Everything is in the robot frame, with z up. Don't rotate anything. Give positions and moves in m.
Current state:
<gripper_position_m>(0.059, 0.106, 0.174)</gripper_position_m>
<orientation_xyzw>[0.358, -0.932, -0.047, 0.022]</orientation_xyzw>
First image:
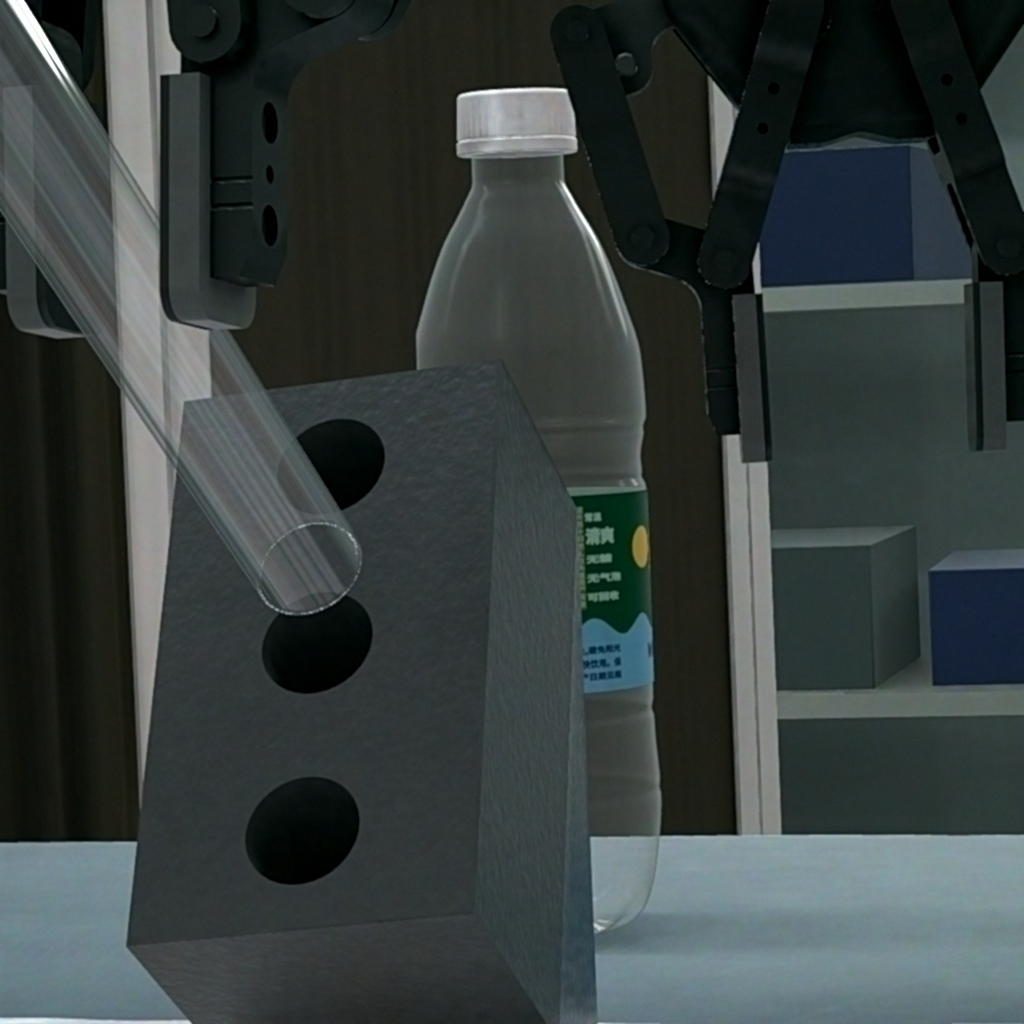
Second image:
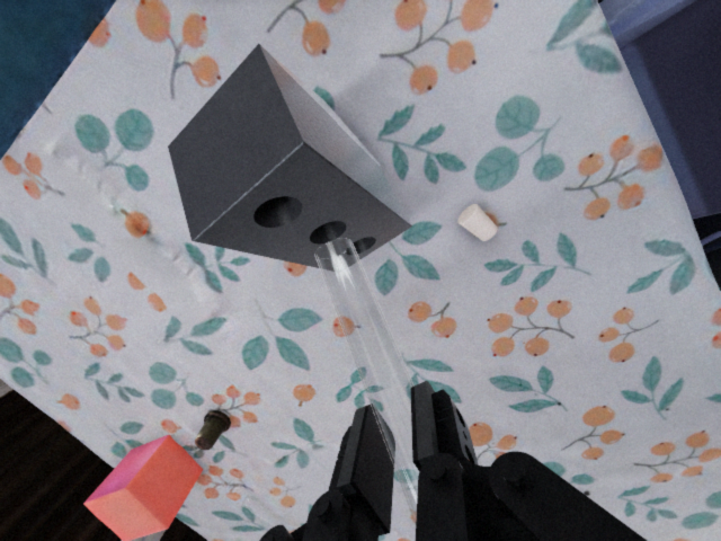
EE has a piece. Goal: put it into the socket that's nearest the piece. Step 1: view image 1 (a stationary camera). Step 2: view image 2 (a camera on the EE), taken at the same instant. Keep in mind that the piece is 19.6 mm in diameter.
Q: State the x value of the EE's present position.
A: 0.059 m
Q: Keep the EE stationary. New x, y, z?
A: (0.059, 0.106, 0.174)
